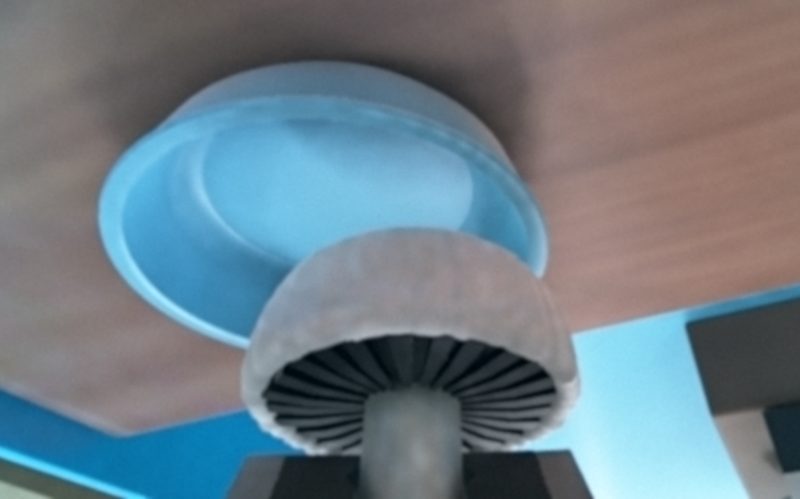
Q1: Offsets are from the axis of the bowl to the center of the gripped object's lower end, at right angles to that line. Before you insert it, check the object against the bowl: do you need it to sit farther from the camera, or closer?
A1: Farther
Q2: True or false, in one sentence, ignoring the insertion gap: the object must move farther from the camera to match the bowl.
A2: True, it must move farther from the camera.
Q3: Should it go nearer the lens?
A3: No
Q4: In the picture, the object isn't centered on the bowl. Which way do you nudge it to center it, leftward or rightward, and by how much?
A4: Leftward, 13.6 mm
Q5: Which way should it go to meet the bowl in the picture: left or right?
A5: Left
